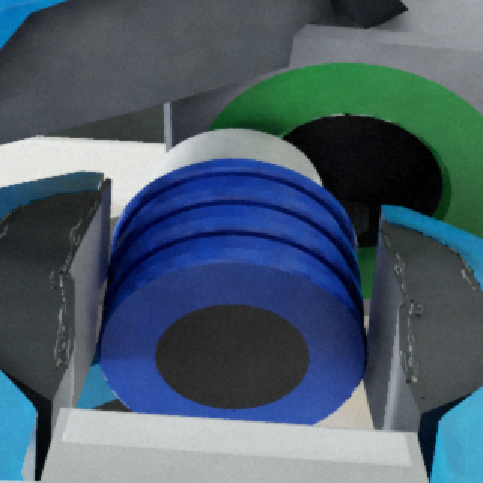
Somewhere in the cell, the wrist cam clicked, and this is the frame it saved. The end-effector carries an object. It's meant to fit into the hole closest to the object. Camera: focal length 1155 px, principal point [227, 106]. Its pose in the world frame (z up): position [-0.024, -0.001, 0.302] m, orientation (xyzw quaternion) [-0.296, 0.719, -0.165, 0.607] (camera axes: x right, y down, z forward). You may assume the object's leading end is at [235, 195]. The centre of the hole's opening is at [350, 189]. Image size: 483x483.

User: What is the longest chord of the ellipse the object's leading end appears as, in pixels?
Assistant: 175 px
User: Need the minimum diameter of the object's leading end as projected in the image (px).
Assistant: 133 px
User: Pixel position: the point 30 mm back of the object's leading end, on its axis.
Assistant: [233, 316]
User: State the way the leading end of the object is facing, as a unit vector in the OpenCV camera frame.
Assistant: [0.02, -0.59, 0.81]
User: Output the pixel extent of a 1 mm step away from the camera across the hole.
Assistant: 4.0
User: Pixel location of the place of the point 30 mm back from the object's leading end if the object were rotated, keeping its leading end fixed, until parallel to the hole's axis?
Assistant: [213, 320]
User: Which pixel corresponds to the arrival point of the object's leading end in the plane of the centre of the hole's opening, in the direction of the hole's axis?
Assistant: [238, 178]
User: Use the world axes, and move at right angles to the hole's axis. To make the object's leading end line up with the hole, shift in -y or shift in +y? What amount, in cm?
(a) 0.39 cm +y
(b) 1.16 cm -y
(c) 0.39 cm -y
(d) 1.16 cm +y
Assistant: b
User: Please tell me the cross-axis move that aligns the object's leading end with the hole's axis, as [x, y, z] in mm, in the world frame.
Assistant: [-4.0, -11.6, -16.8]
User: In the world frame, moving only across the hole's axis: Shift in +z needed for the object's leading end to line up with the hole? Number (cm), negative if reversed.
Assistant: -1.68
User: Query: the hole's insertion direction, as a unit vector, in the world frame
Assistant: [0.88, -0.46, 0.11]
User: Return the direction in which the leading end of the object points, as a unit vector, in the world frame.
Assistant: [0.91, -0.37, 0.17]
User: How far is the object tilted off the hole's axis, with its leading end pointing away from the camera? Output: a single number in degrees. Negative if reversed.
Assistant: +2.6
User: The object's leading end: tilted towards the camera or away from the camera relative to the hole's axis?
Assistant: away
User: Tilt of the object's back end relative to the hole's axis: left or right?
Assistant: right
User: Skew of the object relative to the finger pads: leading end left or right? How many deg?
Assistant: left, 0.9 deg
